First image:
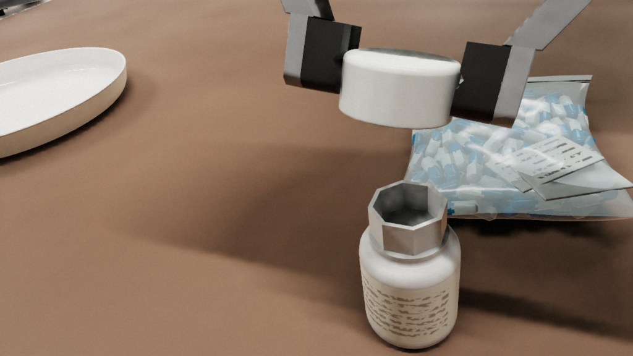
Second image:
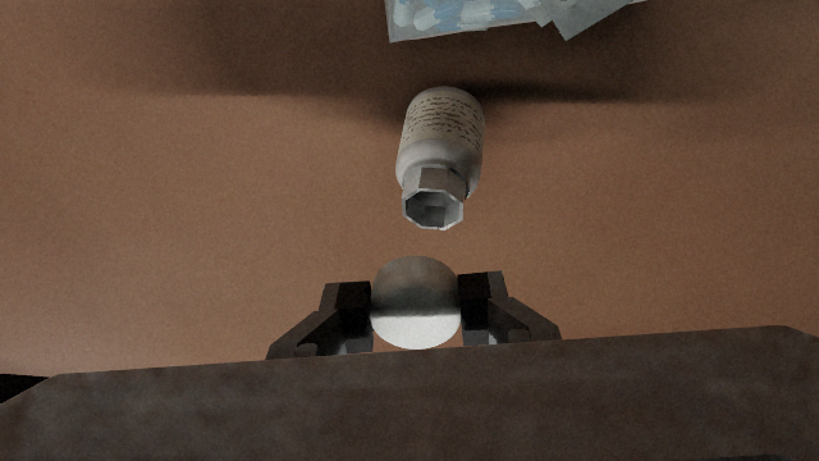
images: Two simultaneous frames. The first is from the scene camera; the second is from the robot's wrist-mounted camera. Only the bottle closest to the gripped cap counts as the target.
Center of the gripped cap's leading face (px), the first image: (394, 112)
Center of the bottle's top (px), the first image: (407, 203)
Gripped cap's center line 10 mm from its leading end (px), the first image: (399, 74)
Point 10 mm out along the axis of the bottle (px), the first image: (406, 177)
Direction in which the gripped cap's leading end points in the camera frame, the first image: [-0.07, 0.91, 0.41]
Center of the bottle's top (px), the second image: (432, 210)
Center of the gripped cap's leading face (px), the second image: (416, 289)
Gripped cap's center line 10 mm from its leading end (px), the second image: (415, 309)
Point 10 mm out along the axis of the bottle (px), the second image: (429, 231)
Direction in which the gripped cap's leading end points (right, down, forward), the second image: [0.03, -0.59, 0.81]
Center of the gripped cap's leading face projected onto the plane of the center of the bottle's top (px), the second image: (427, 214)
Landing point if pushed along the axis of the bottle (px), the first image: (398, 208)
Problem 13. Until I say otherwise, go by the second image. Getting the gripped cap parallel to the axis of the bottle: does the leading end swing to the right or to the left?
Right
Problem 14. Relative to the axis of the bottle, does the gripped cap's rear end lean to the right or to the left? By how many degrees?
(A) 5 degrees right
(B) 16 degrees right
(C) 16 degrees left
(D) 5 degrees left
A
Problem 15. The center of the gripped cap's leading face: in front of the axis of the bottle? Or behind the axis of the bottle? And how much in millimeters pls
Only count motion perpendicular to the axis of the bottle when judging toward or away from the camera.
Behind, 3.1 mm
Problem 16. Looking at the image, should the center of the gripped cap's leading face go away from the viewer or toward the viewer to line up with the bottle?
Toward
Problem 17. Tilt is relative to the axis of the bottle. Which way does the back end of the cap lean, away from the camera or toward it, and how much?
Toward the camera, 16 degrees.
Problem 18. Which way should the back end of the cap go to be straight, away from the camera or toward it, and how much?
Away from the camera, 16 degrees.
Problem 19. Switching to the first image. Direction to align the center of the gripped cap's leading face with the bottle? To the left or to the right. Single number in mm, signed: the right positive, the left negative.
2.7
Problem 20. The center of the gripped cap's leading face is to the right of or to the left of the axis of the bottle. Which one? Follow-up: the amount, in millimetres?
Left, 2.7 mm
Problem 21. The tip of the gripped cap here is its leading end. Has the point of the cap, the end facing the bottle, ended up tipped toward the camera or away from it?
Toward the camera
